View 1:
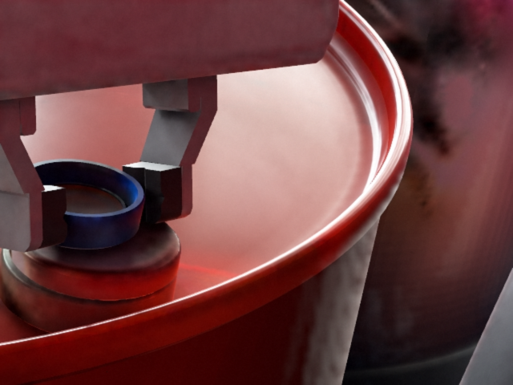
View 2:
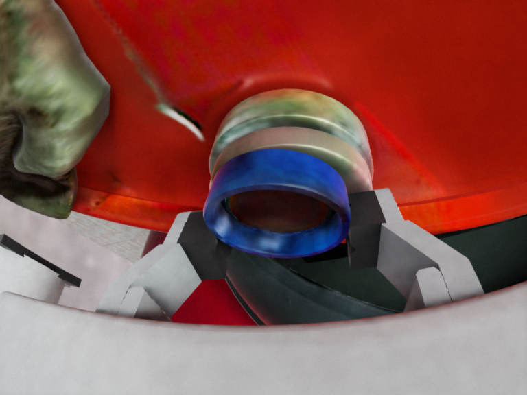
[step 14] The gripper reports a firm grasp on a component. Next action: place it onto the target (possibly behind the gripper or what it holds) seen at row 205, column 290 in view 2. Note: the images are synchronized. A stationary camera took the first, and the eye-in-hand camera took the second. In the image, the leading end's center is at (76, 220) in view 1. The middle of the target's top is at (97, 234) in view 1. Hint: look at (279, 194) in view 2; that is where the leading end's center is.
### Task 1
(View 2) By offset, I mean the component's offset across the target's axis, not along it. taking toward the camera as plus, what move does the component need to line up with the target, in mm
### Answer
-7.8 mm
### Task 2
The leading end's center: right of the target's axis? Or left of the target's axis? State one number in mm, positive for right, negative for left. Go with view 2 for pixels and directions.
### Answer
-3.6
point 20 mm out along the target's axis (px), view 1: (104, 178)
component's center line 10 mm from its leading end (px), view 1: (79, 192)
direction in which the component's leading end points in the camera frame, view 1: [-0.16, 0.89, 0.43]
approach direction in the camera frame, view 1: [-0.16, 0.89, 0.43]
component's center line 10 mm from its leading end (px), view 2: (276, 223)
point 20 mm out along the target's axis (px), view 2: (286, 262)
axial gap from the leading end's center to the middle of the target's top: 1.5 mm
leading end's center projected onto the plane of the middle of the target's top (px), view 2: (279, 190)
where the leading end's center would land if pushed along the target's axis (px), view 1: (75, 224)
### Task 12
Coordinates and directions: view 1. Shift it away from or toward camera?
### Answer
Toward
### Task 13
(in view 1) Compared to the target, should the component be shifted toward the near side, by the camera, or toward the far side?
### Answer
Toward the near side, 4.7 mm.
